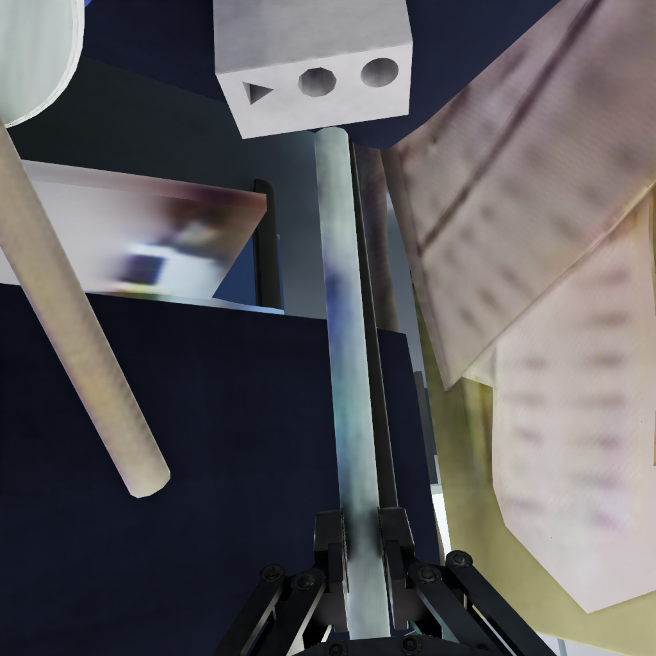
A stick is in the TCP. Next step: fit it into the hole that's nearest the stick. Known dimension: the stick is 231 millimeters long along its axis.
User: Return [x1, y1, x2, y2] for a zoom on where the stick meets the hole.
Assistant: [190, 0, 430, 240]
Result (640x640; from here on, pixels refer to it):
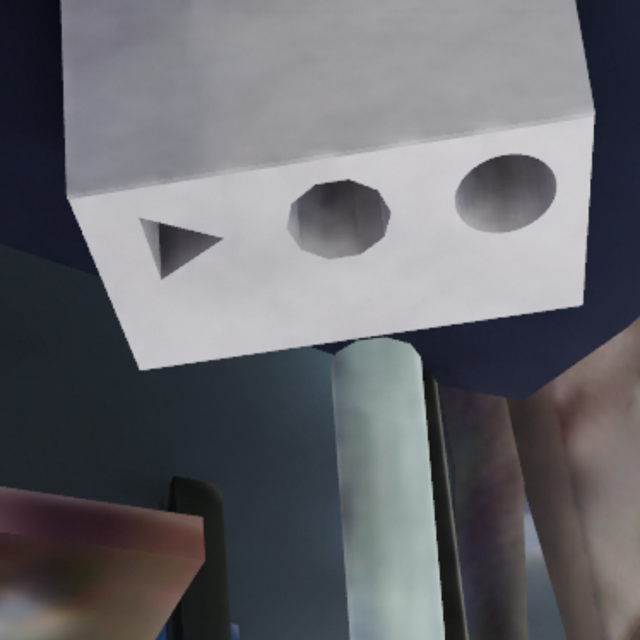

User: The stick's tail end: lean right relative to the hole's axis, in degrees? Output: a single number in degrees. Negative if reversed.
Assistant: -1

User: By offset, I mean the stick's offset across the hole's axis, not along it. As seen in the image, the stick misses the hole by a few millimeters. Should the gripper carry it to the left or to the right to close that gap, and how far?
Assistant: To the left, 3 mm

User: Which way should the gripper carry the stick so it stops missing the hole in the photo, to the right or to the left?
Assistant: It should carry it to the left.

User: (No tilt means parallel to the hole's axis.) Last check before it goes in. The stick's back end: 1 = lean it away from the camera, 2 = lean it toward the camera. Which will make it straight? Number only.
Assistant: 2

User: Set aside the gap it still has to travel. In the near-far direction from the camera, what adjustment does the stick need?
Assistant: Move it nearer the camera.
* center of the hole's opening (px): (338, 220)
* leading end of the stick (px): (375, 363)
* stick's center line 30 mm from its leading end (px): (391, 559)
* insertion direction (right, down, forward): [-0.09, -0.95, 0.29]
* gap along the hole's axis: 21 mm
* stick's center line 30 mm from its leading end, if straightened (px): (395, 547)
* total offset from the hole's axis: 6 mm
